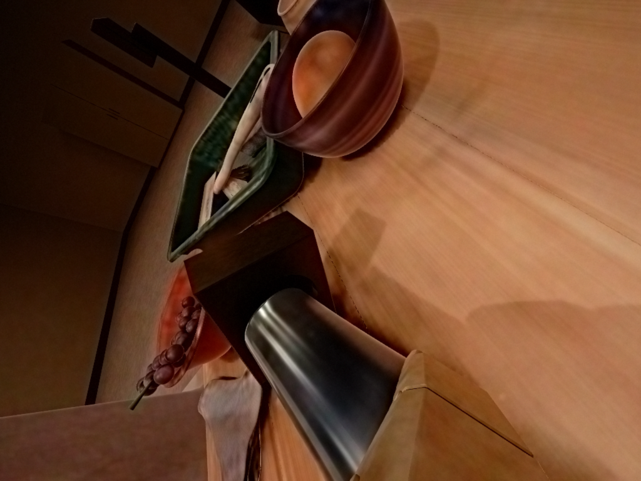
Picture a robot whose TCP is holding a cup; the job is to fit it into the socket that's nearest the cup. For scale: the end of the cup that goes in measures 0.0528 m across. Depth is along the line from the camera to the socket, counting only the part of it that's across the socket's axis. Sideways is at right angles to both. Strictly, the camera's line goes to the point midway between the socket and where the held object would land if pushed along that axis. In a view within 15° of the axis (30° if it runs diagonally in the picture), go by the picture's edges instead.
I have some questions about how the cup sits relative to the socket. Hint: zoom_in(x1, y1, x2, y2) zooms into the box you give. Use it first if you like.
zoom_in(180, 200, 440, 460)
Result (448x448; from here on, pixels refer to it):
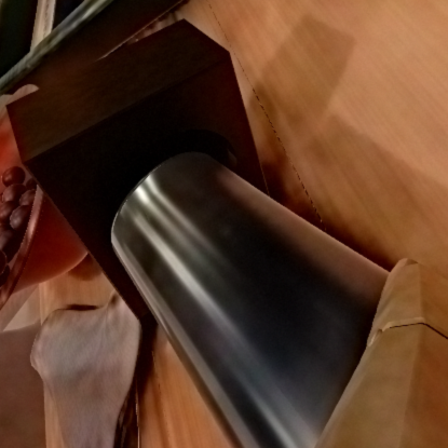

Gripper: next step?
Swing the cup's back end 9° to the left and 13° toward the viewer, pivoting on its leading end. Move the cup 8.1 mm to the right and 6.4 mm away from the viewer. Then guide it straight in.

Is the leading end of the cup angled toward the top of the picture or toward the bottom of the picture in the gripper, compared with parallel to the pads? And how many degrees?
0°

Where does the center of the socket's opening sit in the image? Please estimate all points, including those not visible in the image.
(180, 187)

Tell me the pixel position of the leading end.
(164, 201)

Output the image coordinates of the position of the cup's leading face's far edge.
(179, 226)

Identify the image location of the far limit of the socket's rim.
(203, 222)

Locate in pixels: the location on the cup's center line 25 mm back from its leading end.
(207, 246)

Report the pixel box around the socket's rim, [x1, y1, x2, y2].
[115, 129, 236, 241]

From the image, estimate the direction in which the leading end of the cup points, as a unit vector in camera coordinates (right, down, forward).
[-0.69, -0.47, 0.55]

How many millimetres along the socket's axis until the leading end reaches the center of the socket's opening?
7.1 mm

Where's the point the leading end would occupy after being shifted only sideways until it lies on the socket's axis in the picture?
(188, 197)

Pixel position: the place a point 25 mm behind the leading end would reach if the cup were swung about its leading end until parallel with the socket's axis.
(193, 247)

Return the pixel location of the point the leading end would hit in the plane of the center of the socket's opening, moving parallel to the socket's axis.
(157, 190)

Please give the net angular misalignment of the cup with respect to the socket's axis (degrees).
15
